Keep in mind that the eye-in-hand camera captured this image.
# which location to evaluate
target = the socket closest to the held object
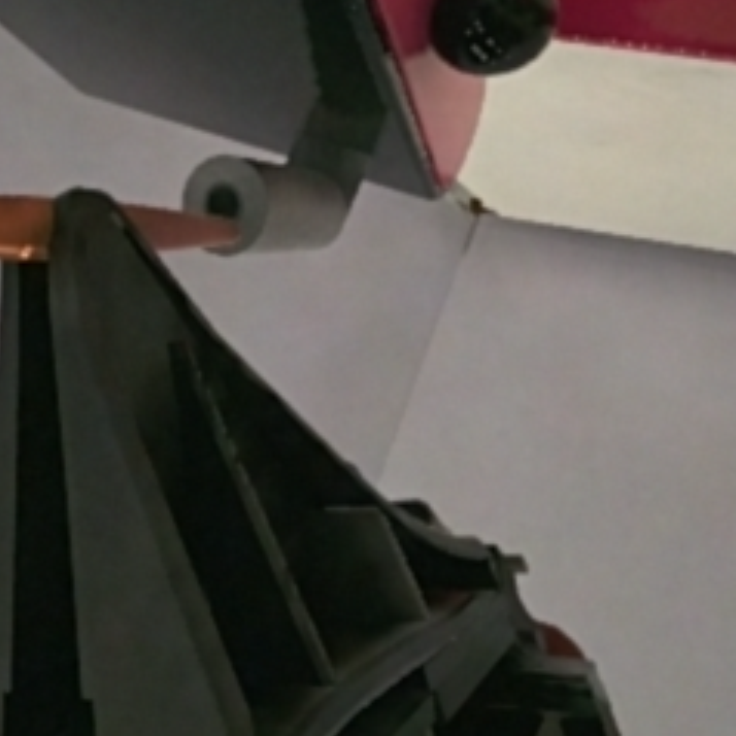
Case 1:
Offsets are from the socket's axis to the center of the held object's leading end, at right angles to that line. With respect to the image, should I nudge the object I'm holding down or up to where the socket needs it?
up
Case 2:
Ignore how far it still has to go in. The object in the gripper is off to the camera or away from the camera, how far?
To the camera, 4 mm.
